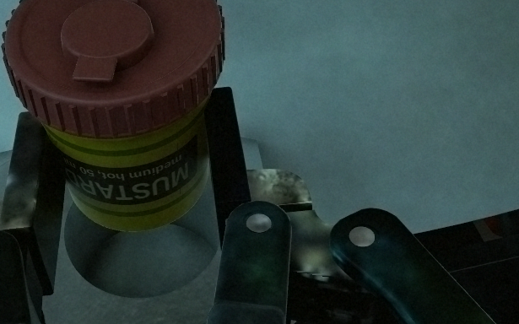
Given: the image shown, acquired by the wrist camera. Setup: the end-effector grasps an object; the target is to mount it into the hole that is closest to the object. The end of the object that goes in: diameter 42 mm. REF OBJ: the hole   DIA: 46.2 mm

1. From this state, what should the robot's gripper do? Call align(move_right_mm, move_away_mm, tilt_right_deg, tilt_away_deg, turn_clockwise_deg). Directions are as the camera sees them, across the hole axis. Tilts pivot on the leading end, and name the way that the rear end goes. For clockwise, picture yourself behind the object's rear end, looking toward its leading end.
align(-1.0, -0.8, 1, 0, 0)

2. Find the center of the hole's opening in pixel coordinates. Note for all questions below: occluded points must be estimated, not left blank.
x=143, y=224

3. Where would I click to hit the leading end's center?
x=138, y=173

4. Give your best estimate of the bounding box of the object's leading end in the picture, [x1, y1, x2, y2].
[68, 120, 208, 233]

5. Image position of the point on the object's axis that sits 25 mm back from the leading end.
x=127, y=112

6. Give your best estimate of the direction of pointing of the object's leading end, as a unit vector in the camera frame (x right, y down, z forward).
[0.07, 0.69, 0.72]

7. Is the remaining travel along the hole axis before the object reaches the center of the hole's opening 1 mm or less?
No
